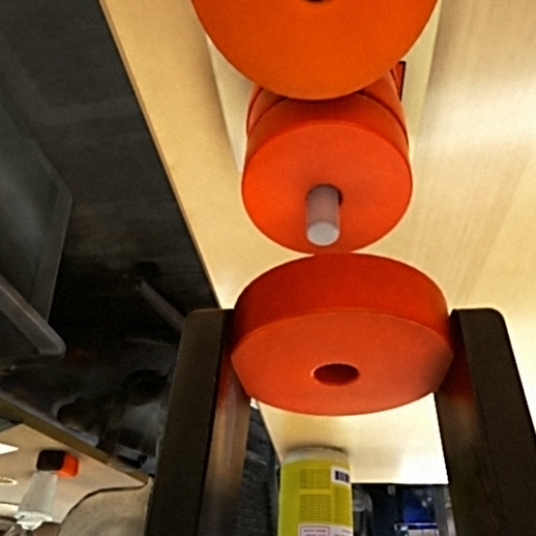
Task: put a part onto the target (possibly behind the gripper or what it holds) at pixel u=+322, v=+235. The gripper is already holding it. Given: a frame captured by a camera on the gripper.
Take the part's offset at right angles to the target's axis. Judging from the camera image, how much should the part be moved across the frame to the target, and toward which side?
3 mm toward the left

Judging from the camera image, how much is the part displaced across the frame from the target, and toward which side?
3 mm toward the right

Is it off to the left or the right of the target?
right

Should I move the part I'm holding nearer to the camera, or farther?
I should move it farther.

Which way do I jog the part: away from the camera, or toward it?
away
